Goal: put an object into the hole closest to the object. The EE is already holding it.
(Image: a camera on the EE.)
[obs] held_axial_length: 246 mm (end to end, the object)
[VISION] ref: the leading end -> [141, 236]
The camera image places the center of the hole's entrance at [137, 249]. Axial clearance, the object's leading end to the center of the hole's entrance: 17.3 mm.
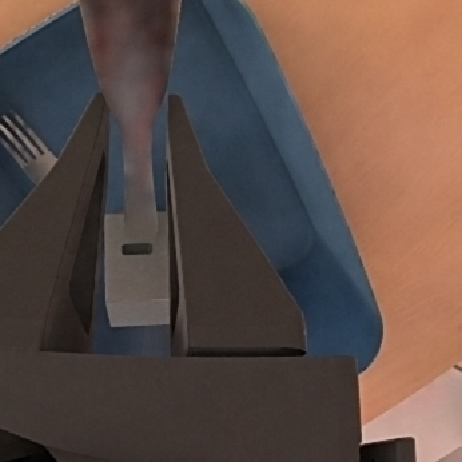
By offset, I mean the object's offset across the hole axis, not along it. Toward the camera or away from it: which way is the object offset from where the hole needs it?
Toward

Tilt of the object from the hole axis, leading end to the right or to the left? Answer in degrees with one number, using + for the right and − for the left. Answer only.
1

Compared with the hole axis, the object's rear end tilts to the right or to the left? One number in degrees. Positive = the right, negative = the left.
-1

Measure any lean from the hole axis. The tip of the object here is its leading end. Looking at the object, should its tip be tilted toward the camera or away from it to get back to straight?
toward
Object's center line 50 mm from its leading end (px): [139, 203]
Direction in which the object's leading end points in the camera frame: [0.00, 0.30, 0.95]
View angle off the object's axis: 14°
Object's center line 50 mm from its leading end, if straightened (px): [140, 178]
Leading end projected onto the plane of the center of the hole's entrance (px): [141, 252]
